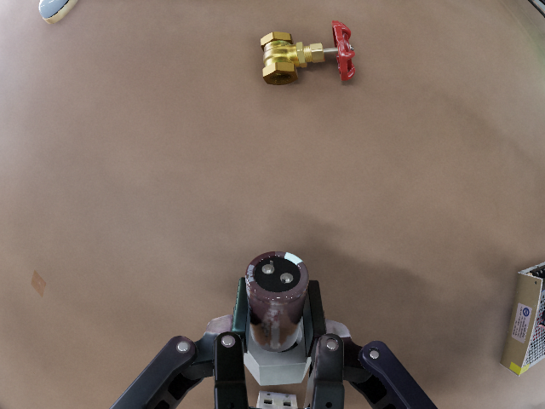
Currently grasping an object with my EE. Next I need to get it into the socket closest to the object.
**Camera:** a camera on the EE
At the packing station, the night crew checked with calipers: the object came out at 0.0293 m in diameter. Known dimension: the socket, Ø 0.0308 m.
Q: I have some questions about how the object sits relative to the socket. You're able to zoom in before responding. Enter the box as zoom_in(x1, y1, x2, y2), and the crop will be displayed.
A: zoom_in(200, 210, 380, 390)
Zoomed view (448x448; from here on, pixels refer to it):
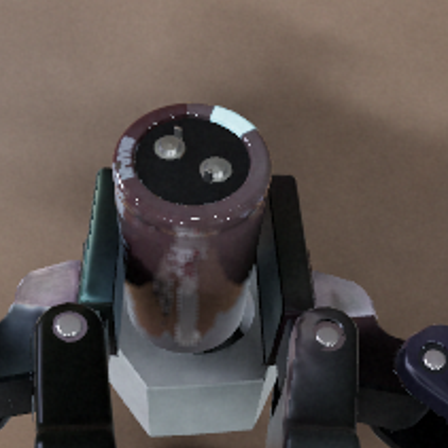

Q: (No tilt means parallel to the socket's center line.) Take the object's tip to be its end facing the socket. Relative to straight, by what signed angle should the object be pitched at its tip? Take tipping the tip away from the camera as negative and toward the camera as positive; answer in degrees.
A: +8°

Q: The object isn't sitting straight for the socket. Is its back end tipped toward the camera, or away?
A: Toward

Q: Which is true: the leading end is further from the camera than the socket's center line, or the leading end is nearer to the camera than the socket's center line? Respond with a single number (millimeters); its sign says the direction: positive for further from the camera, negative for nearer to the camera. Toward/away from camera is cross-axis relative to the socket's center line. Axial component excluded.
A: -5.7

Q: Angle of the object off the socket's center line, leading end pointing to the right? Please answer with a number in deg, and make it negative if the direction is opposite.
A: -1

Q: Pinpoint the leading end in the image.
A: (186, 303)

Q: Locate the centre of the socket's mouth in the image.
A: (197, 306)

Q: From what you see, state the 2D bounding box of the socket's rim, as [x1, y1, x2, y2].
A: [139, 263, 254, 353]

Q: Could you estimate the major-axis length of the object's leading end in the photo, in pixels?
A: 116 px

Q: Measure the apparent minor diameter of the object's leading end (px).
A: 99 px

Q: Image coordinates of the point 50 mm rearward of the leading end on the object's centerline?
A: (191, 190)

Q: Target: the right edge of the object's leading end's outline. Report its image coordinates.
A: (244, 304)

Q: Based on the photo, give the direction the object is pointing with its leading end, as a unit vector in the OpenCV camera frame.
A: [-0.01, 0.81, 0.59]

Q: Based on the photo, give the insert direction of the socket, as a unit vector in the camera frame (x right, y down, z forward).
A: [-0.01, 0.89, 0.46]

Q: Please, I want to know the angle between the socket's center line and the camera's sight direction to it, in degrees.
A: 34°

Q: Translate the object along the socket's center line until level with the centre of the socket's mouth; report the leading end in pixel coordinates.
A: (185, 323)
